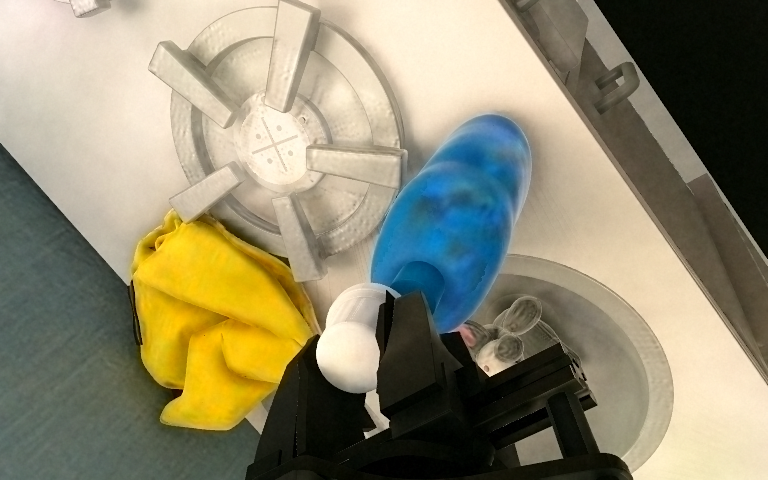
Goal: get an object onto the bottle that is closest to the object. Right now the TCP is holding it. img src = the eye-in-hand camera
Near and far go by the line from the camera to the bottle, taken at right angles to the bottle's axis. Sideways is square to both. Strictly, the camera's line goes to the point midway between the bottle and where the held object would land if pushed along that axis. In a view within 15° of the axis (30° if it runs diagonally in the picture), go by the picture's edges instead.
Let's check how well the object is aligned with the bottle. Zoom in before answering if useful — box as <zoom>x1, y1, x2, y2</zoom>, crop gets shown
<zoom>270, 210, 450, 390</zoom>
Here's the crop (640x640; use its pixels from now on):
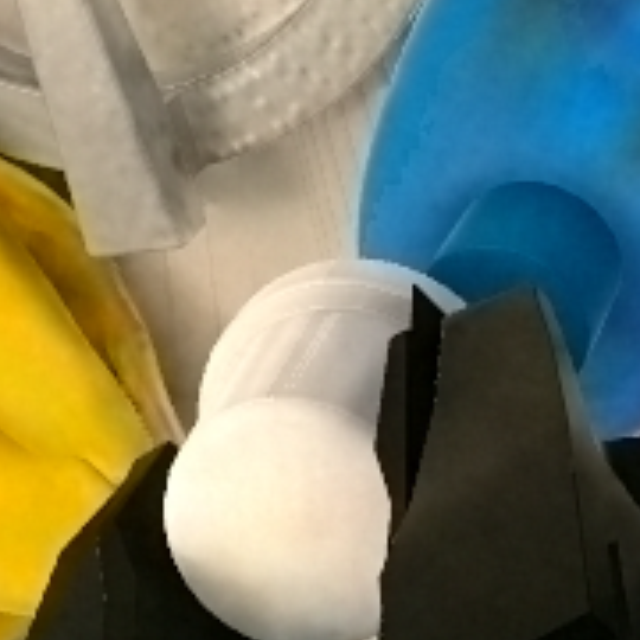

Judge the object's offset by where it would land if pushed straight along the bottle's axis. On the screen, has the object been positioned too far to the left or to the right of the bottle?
It has been positioned too far to the left.

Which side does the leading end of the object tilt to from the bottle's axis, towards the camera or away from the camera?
away

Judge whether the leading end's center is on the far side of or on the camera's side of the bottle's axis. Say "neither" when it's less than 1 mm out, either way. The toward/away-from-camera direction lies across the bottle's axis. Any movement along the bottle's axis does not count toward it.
far side

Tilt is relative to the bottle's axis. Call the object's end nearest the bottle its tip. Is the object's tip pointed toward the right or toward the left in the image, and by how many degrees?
Toward the left, 2.1°
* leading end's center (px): [365, 402]
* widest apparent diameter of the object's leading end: 310 px
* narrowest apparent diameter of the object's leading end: 278 px
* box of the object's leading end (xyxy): [216, 256, 518, 543]
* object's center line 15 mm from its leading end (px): [322, 480]
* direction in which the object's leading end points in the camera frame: [0.20, -0.25, 0.95]
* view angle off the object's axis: 26.3°
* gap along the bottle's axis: 9.2 mm
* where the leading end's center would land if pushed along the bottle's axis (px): [402, 345]
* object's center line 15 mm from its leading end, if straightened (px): [297, 508]
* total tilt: 13.1°
